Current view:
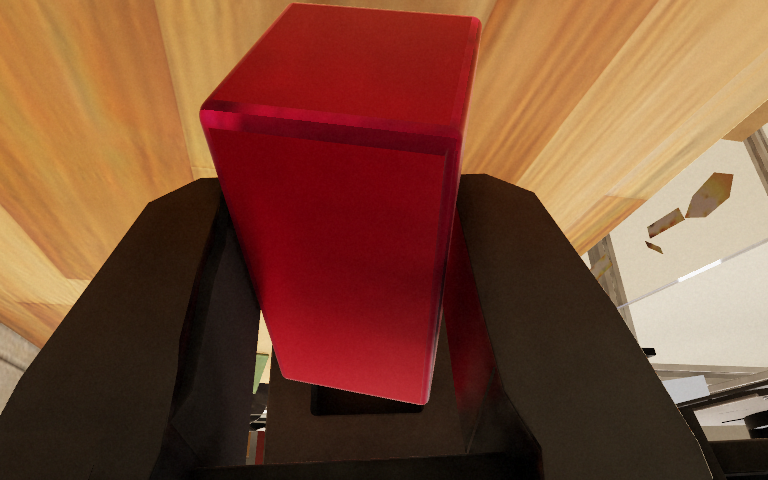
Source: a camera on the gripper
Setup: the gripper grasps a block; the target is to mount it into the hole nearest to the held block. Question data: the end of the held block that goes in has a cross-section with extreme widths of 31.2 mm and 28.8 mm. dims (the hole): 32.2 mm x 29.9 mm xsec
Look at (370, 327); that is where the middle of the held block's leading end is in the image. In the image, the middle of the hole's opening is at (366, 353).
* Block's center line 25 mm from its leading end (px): (366, 248)
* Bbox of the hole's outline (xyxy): [310, 296, 424, 415]
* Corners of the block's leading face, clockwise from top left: (326, 262), (447, 281), (427, 409), (281, 380)
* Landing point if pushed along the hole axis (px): (375, 366)
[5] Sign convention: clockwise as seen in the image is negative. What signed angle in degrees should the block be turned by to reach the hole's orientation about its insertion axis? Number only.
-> 13
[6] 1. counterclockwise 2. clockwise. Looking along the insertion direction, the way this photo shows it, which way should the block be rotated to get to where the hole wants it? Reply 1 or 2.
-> 1
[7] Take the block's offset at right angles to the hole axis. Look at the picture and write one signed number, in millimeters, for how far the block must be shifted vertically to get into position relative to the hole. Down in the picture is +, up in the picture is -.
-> -3.5 mm
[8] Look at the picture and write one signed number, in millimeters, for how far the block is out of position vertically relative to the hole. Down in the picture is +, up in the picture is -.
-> +3.5 mm
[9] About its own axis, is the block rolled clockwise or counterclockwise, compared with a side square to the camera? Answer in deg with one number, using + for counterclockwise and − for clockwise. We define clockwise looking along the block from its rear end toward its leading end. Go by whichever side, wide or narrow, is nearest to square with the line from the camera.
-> -15
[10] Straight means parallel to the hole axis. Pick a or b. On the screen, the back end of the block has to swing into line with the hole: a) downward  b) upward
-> a
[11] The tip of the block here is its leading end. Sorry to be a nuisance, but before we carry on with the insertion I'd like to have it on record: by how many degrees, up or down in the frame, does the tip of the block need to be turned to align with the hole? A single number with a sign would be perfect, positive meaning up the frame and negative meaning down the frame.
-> +15°
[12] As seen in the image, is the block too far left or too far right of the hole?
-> Too far right
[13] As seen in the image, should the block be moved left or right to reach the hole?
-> Left
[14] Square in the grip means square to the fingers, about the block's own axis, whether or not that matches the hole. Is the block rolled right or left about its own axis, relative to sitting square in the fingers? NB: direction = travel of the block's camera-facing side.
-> Left
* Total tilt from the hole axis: 15 deg
